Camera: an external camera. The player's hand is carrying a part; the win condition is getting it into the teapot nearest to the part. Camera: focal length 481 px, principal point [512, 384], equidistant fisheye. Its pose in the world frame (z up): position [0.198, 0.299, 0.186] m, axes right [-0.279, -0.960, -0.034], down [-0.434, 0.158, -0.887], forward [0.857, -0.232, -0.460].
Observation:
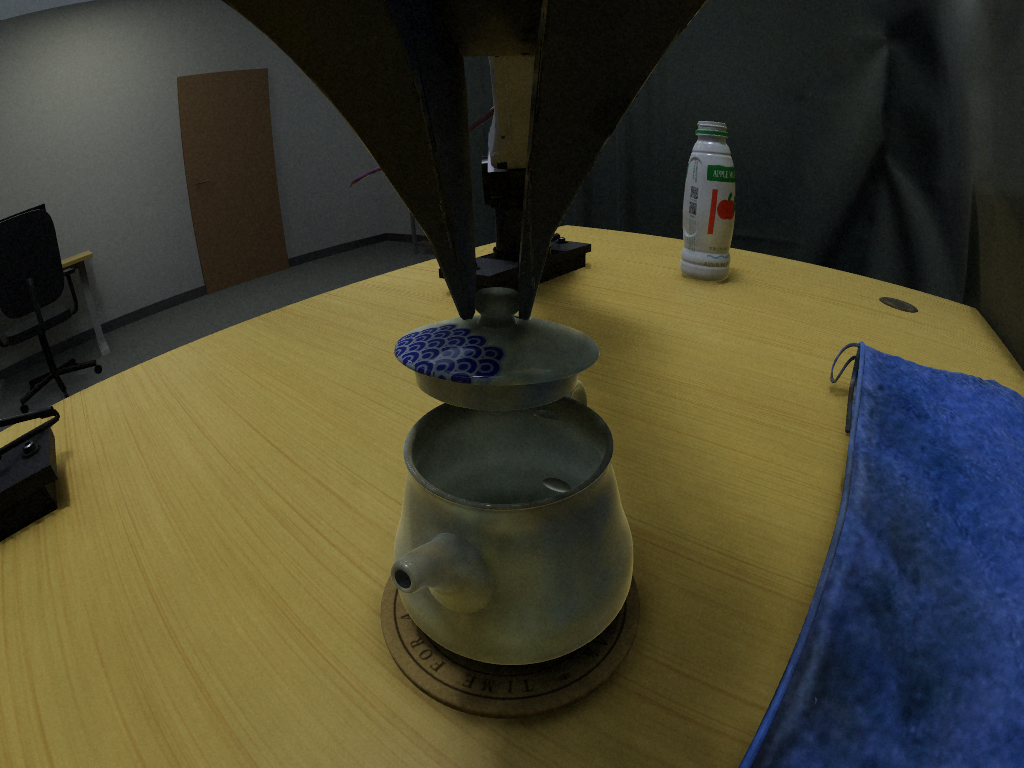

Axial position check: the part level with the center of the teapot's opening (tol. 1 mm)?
no

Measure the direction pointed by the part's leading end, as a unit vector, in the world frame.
[-0.07, 0.08, -0.99]
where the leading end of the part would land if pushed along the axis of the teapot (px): [498, 406]
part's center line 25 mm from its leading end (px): [497, 300]
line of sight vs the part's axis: 69°

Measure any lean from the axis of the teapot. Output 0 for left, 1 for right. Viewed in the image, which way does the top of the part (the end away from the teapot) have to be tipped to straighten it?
0

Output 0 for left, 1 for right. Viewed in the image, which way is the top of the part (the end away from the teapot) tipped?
1

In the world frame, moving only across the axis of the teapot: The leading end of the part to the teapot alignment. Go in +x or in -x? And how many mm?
-x, 18.4 mm

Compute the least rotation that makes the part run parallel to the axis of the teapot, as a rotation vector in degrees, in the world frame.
[-5, -4, 0]

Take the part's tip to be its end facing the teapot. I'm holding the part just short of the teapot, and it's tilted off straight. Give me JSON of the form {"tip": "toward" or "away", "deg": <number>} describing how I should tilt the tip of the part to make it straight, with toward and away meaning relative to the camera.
{"tip": "away", "deg": 5}
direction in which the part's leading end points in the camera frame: [-0.02, 0.93, 0.38]
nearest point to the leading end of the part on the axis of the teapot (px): [506, 405]
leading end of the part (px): [496, 377]

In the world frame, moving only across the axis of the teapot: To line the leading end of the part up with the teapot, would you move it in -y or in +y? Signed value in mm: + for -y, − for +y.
-1.9
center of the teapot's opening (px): [508, 437]
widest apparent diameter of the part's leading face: 162 px
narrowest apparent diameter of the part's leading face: 60 px

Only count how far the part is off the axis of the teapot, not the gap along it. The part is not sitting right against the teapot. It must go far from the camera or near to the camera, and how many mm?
Near to the camera, by 18.3 mm.

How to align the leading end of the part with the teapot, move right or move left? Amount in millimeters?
right, 2.6 mm

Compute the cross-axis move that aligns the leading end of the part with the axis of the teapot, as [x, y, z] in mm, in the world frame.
[-18.4, 1.9, 0.0]
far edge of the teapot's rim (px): [504, 390]
